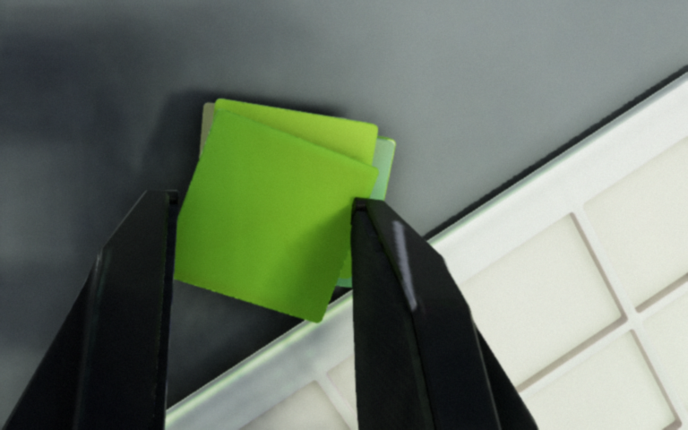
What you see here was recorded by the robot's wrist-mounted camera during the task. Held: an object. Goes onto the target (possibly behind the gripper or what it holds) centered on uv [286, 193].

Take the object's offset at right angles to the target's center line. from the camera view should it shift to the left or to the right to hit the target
to the right
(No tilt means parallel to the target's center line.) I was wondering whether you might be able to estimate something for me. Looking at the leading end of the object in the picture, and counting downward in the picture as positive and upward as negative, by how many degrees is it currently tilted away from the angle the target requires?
+3°
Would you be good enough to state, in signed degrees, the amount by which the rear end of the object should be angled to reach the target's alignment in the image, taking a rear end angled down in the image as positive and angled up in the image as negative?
+3°
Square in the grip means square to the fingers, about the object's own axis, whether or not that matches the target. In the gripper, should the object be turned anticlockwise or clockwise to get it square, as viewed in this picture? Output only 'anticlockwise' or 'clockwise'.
anticlockwise
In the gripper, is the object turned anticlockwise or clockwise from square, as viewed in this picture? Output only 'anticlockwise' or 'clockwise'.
clockwise
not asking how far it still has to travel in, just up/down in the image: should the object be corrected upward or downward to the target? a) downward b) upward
b
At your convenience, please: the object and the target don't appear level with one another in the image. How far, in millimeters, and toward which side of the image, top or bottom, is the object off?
Toward the bottom, 3.0 mm
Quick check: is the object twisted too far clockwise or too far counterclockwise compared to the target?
clockwise
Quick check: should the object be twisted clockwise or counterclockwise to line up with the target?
counterclockwise
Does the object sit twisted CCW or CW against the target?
It sits twisted 12° CW.
